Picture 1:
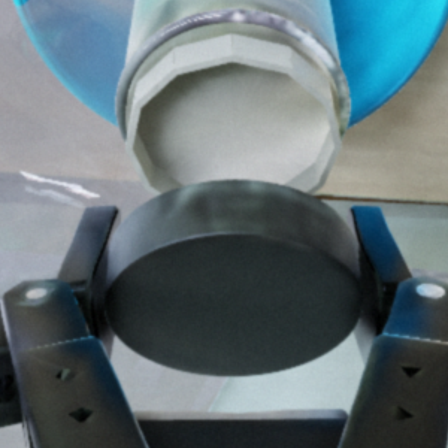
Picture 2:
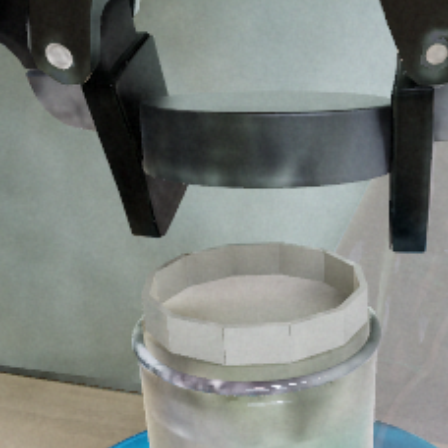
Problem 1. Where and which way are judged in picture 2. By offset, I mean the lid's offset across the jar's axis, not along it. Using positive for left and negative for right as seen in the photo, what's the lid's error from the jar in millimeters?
-3.9 mm

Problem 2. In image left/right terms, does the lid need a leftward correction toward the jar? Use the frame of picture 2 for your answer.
Yes

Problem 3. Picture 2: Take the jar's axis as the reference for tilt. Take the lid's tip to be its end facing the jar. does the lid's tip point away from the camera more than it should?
no

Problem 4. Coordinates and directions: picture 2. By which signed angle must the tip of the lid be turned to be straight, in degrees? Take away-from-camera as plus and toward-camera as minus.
+4°

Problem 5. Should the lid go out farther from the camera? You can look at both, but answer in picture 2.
No
